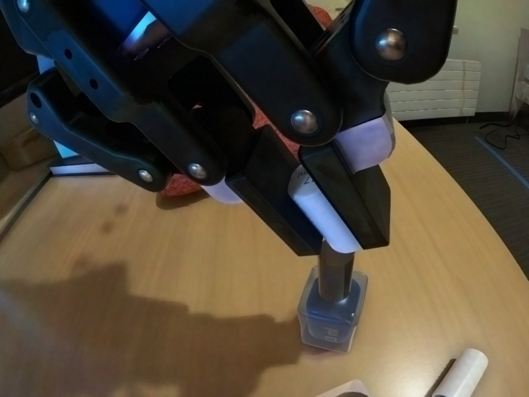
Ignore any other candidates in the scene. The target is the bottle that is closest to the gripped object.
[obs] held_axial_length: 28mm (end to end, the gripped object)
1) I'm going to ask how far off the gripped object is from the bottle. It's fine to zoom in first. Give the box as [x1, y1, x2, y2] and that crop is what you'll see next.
[300, 200, 400, 300]
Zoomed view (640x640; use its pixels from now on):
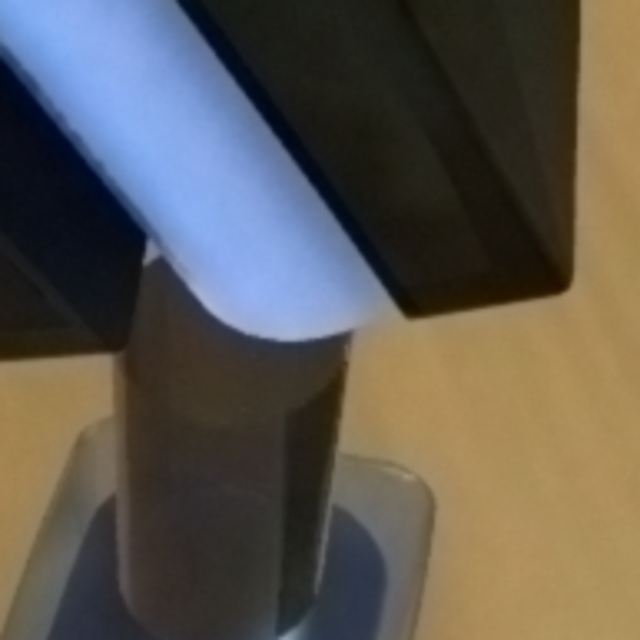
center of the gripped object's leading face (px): (330, 197)
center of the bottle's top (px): (230, 325)
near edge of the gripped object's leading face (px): (334, 337)
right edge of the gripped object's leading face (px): (486, 158)
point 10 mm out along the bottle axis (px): (234, 197)
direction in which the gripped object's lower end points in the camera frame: [0.59, 0.63, 0.51]
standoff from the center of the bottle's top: 7 mm
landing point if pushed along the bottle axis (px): (323, 286)
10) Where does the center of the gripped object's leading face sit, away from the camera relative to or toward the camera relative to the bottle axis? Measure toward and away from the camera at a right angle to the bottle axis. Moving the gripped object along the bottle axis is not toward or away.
away
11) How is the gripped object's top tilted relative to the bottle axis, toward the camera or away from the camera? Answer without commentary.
toward
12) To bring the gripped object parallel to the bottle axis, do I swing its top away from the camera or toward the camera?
away
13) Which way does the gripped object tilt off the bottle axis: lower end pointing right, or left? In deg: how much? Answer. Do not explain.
right, 25°
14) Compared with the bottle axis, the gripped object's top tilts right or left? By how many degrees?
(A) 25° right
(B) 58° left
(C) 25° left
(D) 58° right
C
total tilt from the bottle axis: 26°
